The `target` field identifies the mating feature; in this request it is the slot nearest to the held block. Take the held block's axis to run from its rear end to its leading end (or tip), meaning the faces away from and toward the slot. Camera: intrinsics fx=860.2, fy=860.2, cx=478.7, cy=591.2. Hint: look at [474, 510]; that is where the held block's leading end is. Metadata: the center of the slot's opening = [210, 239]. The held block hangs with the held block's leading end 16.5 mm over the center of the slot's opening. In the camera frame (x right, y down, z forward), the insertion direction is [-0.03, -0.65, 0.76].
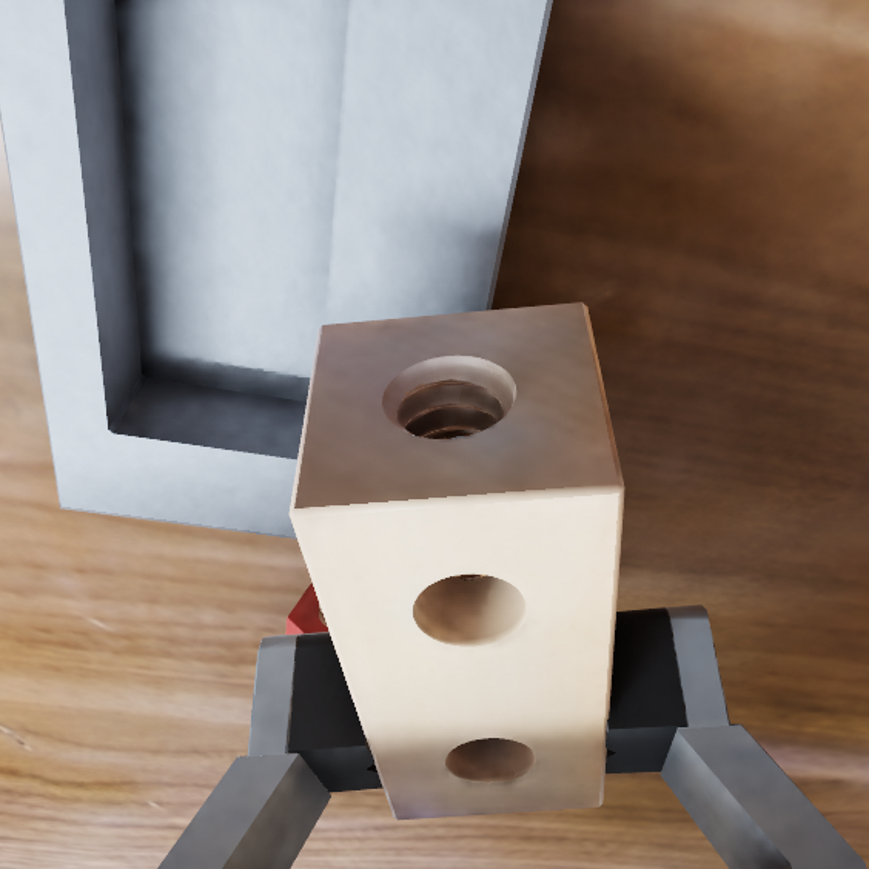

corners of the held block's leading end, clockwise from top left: [317, 322], [586, 298], [580, 638], [399, 651]
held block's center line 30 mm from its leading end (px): [481, 695]
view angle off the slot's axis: 23°
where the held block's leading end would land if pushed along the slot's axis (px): [471, 447]
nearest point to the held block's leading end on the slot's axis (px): [179, 289]
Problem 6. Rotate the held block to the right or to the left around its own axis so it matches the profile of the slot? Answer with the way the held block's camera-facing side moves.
right
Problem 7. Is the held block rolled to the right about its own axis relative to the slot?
no
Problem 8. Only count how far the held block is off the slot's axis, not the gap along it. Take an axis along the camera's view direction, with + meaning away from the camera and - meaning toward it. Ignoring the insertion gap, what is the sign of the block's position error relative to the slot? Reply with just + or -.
+
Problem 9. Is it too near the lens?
No
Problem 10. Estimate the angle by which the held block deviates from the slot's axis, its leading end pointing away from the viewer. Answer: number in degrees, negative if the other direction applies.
-9
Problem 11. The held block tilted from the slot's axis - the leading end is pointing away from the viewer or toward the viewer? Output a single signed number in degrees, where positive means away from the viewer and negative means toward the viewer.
-9
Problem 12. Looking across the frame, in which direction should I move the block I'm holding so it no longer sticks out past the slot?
To the left.
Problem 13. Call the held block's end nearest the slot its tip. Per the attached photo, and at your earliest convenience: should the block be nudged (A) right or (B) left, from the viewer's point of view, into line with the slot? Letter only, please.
B
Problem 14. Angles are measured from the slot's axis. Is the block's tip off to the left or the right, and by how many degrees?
The left, 3°
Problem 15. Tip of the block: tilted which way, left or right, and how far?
3° to the left
